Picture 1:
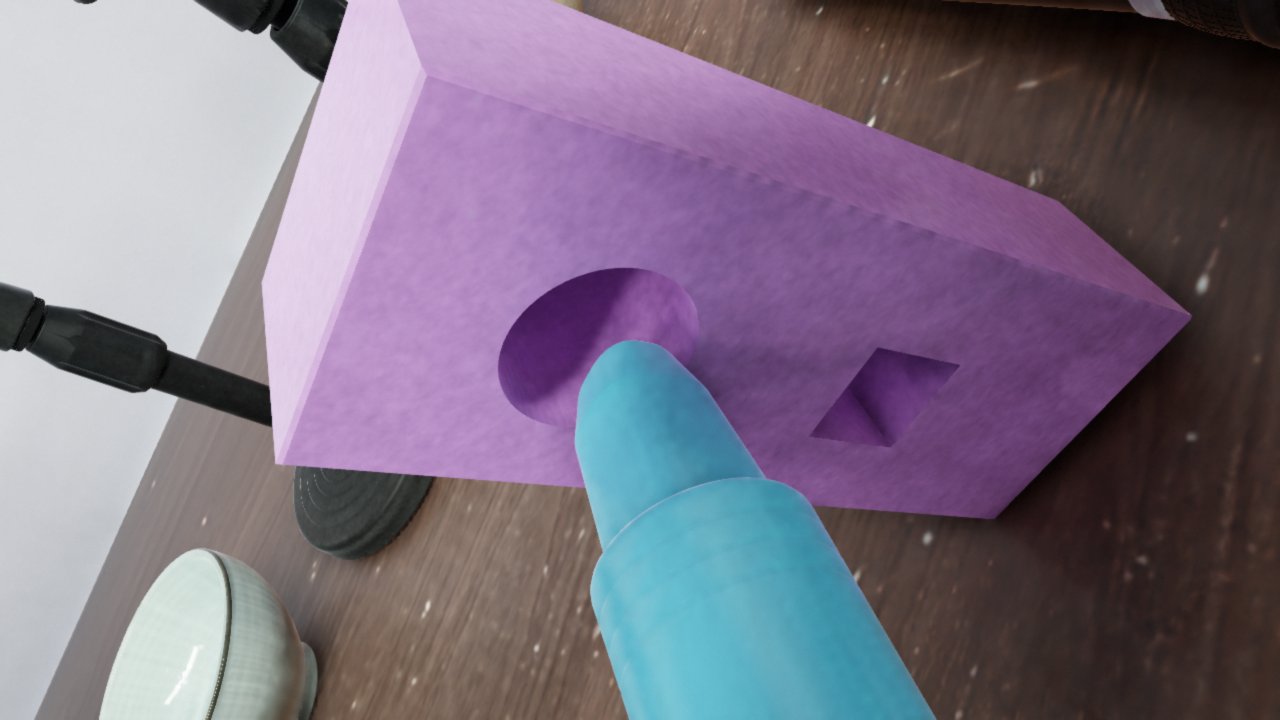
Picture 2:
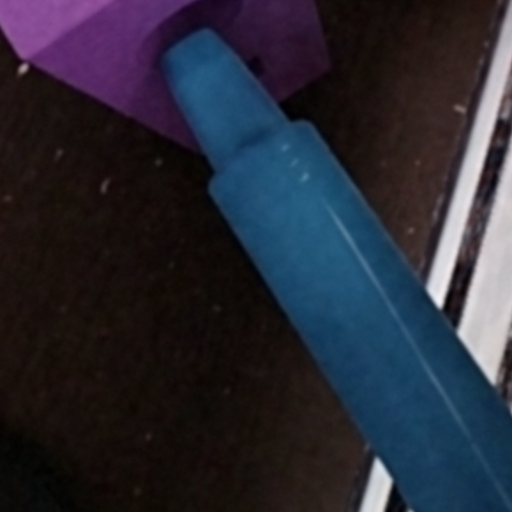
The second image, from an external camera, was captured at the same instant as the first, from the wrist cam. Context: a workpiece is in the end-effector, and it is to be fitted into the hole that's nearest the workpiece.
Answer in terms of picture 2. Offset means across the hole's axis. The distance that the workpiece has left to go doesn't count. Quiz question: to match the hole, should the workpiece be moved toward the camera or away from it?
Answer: Toward it

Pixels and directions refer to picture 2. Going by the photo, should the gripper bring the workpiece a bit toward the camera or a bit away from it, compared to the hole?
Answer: A bit toward the camera, 5.6 mm.

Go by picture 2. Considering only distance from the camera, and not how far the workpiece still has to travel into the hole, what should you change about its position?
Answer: Move it closer to the camera

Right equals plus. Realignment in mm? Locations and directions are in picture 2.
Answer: 3.1 mm

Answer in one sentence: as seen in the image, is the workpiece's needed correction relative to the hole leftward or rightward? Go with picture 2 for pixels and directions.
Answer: Its needed correction is rightward.

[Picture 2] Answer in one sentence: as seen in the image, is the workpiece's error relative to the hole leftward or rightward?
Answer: Its error is leftward.
